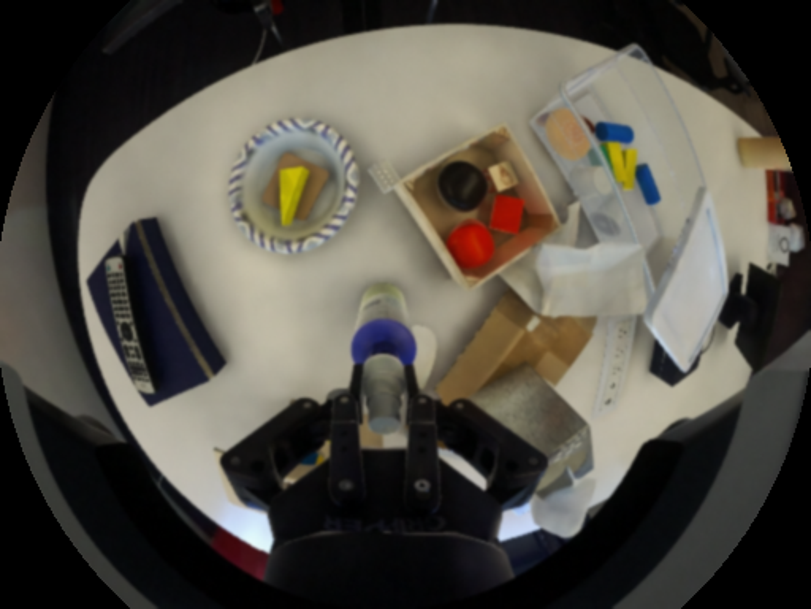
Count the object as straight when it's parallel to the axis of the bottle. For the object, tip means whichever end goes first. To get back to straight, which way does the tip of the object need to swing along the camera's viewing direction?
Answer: Away from the camera
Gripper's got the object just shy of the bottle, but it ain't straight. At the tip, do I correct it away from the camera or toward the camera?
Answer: Away
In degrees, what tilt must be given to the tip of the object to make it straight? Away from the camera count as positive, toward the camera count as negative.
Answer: +9°
